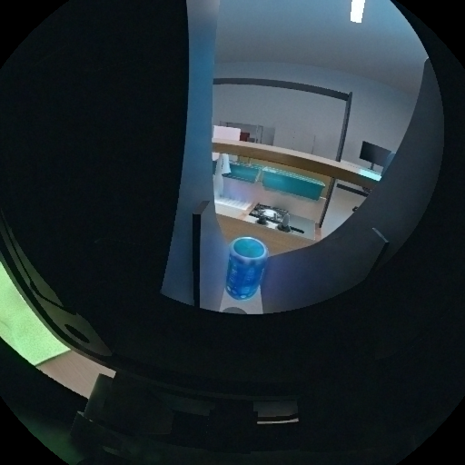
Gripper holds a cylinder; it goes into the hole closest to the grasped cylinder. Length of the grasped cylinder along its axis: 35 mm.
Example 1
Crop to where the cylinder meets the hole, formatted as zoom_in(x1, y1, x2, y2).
zoom_in(140, 220, 280, 360)
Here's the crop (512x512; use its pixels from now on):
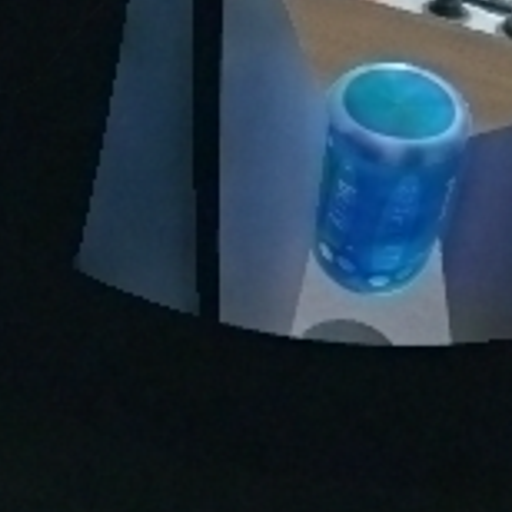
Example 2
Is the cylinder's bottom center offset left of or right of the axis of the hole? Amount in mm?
0.2 mm right
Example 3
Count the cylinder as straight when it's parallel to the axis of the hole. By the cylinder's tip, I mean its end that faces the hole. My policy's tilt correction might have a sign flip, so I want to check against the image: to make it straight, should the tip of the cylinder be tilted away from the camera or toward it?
The tip should be tilted toward the camera.
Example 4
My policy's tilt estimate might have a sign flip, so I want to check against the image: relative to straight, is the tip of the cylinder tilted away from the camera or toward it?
The tip is tilted away from the camera.
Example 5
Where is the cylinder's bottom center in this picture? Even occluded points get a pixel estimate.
(369, 250)
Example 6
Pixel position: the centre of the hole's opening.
(345, 362)
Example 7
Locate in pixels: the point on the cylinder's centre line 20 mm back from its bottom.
(386, 174)
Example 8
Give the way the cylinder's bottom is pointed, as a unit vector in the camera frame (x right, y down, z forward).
[-0.11, 0.80, 0.59]
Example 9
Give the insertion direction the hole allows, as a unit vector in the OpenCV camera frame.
[-0.11, 0.86, 0.49]
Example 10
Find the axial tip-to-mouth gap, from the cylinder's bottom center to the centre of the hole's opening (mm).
34.4
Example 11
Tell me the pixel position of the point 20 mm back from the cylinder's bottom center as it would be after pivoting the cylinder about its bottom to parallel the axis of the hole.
(386, 164)
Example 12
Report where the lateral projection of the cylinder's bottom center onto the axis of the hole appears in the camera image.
(368, 252)
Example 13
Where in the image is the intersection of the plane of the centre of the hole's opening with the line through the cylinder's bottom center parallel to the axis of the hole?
(346, 361)
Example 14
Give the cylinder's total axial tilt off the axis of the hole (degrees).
7
